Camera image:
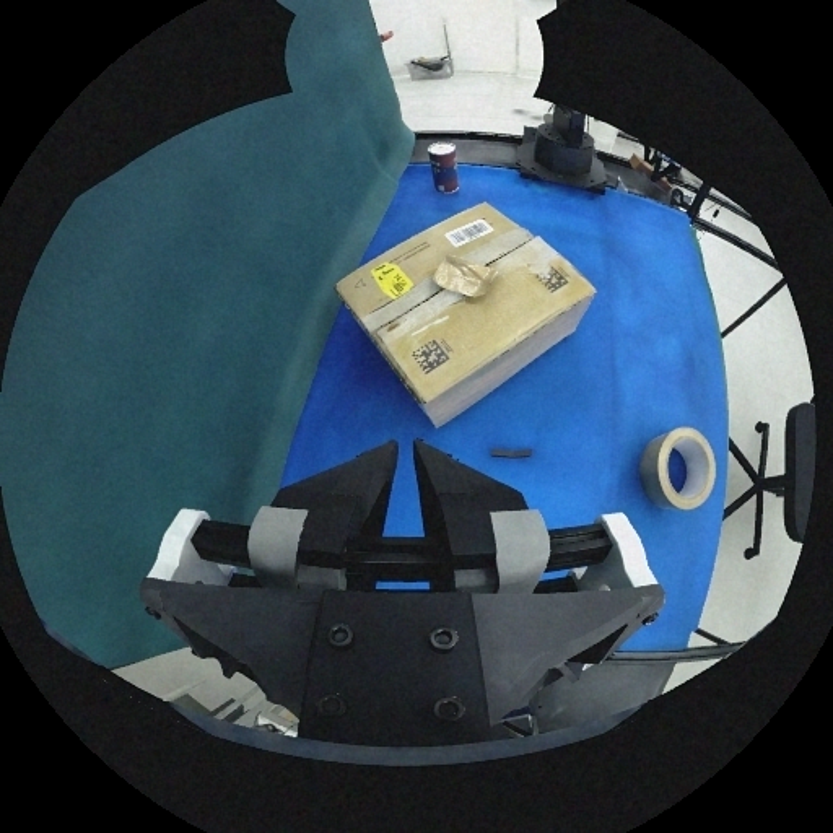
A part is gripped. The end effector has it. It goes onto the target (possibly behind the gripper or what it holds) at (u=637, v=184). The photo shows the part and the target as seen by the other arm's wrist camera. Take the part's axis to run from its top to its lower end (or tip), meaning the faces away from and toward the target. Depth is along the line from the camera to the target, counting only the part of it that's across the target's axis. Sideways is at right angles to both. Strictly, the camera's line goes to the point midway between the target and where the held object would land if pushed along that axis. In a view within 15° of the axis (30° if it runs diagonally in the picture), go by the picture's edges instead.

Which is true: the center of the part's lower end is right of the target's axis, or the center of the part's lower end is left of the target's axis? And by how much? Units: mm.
Unclear from this view: somewhere between 5.0 mm right and 21.0 mm right. A closer look or another angle would help.
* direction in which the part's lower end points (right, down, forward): [-0.22, 0.29, 0.93]

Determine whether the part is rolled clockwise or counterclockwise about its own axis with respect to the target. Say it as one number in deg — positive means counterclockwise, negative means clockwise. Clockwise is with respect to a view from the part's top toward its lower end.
-1
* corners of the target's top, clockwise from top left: (591, 157), (668, 182), (684, 218), (599, 189)

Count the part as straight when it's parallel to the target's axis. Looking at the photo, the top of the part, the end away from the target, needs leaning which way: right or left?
left

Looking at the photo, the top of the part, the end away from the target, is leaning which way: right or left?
right

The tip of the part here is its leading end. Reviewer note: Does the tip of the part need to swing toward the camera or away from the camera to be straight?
The tip needs to swing 16° away from the camera.

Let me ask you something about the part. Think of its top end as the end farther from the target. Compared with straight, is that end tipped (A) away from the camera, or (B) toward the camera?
A
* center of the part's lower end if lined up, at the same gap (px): (641, 174)
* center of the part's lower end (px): (647, 177)
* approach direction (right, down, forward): [0.16, 0.25, 0.95]
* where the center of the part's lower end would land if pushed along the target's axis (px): (643, 187)
